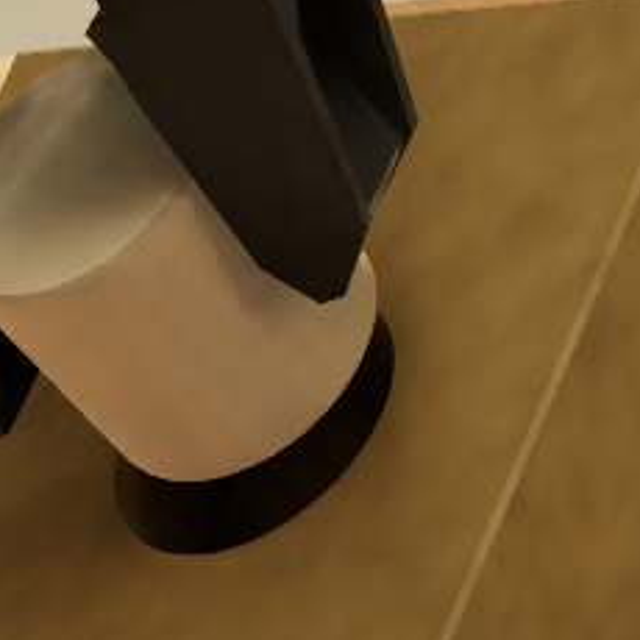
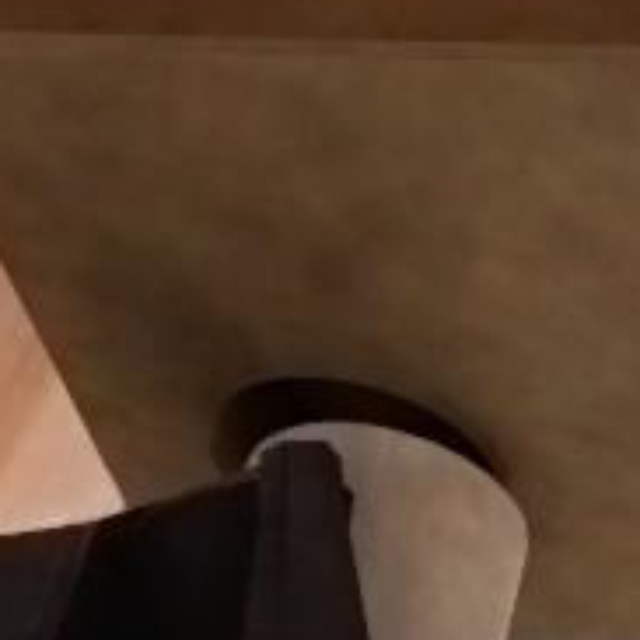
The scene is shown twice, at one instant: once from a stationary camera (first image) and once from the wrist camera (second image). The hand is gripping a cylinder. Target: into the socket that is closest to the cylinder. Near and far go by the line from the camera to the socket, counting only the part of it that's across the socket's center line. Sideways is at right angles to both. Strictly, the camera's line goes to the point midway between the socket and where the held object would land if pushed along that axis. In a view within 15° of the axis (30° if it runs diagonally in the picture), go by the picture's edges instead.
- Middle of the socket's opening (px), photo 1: (252, 419)
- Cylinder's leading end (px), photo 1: (246, 356)
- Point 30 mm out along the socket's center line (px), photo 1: (72, 223)
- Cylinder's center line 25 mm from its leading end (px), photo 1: (99, 199)
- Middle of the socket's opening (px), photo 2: (352, 472)
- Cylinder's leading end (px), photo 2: (387, 503)
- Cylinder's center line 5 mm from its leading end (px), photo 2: (374, 546)
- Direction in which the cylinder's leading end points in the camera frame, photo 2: [0.26, -0.78, 0.57]
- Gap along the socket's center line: 3.5 mm
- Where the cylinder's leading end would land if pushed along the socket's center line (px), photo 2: (395, 475)
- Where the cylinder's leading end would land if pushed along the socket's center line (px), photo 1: (267, 378)

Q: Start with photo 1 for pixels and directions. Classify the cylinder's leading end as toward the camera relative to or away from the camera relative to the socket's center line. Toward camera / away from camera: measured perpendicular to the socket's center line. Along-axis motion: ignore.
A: Away

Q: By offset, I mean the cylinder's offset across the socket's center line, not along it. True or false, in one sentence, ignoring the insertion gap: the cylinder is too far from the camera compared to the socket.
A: True, it is too far from the camera.

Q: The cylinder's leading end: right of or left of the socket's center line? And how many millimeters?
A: Right, 3.6 mm

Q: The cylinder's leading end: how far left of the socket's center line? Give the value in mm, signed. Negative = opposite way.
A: -3.6

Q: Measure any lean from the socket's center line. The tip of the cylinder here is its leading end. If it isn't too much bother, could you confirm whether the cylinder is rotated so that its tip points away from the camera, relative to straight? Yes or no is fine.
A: Yes

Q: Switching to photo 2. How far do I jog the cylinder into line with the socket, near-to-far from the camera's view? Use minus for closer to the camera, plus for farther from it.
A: +1.8 mm

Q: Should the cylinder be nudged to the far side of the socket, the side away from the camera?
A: Yes

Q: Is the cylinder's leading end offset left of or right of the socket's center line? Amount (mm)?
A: Right, 4.3 mm

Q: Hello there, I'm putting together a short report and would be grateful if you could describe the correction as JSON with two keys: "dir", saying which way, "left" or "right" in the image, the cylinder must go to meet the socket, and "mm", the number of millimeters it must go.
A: {"dir": "left", "mm": 4.3}
